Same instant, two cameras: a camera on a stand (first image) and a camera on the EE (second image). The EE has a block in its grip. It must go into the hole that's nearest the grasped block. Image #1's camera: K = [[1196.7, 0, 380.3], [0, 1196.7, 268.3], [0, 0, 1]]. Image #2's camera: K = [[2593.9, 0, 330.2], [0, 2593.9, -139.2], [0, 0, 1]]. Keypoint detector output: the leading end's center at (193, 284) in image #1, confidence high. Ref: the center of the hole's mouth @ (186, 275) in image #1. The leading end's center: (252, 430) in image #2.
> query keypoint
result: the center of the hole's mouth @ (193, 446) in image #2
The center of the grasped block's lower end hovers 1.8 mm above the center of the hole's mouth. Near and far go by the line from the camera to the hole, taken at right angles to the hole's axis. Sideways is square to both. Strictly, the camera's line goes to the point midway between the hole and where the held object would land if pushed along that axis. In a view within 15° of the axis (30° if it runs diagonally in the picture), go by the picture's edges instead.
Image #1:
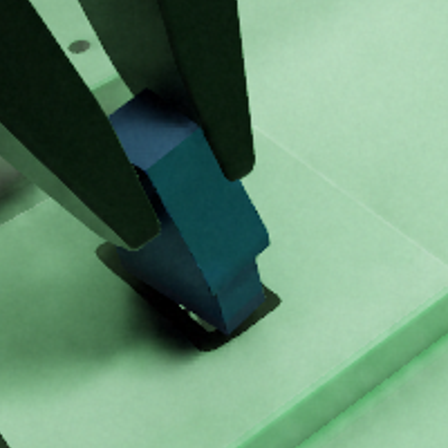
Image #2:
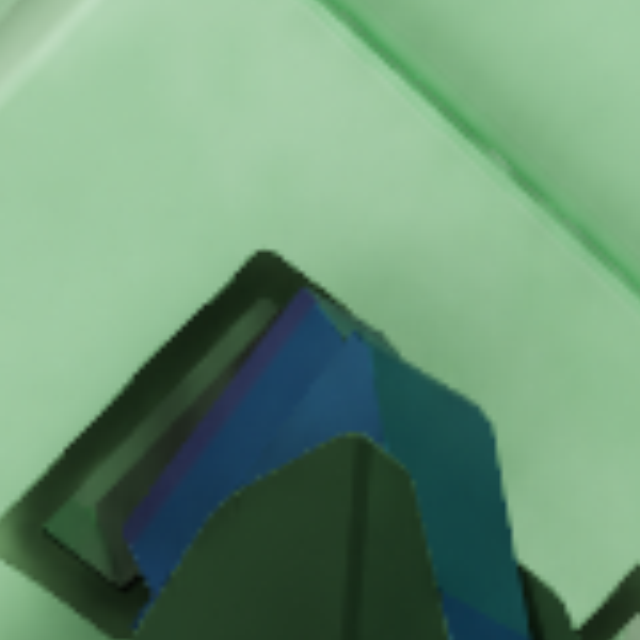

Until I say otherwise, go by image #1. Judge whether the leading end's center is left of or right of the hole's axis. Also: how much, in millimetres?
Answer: Right, 0.6 mm
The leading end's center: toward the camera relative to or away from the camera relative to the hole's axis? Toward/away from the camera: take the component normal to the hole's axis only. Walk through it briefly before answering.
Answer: Image #1: leading end at (193, 284), hole at (186, 275)
Image #2: leading end at (252, 430), hole at (193, 446)
Let g be the gap along the axis, d the offset away from image #1's camera, and s the offset to the right in image #1
s ≈ 0.6 mm
In image #1 it looks -1.2 mm out along the axis: 0.7 g + 0.72 d = -1.2
In image #2 it looks 3.5 mm across the axis (right is positive): -0.99 d + 0.11 s = 3.5
Solving: g = 1.9 mm, d = -3.5 mm
Answer: Toward
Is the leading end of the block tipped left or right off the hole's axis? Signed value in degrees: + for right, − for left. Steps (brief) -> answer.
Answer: Leading end at (193, 284)
20 mm back along its center line: (156, 167)
If it were straight, that would be at (166, 160)
The difference has a component of 11.2 px left
At about 9.24 px/mm, that's 11.2 / 9.24 = 1.2 mm
Its tail end leans asin(1.2 / 20) = 3° that way, so its leading end points right
Answer: +3
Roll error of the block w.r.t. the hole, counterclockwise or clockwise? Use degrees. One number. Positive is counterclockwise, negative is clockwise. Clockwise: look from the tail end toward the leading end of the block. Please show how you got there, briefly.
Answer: Across its leading end, its midline runs from (174, 301) to (212, 267)
Matched to the hole, that would run from (171, 299) to (214, 269)
So it's rolled about 8° counterclockwise
Answer: +8
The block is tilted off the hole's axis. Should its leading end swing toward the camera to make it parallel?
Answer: Yes
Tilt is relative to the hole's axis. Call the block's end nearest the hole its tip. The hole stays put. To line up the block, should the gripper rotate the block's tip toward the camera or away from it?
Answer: Rotate the tip 2° toward the camera.
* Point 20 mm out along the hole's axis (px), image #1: (159, 154)
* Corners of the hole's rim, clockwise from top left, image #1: (117, 251), (165, 222), (258, 301), (209, 334)
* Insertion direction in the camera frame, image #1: [0.03, 0.69, 0.73]
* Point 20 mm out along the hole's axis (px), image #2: (282, 622)
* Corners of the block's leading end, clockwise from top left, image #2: (302, 283), (384, 332), (203, 574), (118, 530)
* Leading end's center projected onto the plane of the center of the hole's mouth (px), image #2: (244, 416)
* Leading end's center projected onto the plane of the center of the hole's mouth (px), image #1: (195, 294)
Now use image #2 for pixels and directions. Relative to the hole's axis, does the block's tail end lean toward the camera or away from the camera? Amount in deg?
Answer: Away, 4°
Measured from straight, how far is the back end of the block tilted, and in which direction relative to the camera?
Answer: 4°, away from the camera
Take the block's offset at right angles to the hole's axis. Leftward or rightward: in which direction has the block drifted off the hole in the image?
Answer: Rightward
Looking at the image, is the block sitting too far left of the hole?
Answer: No
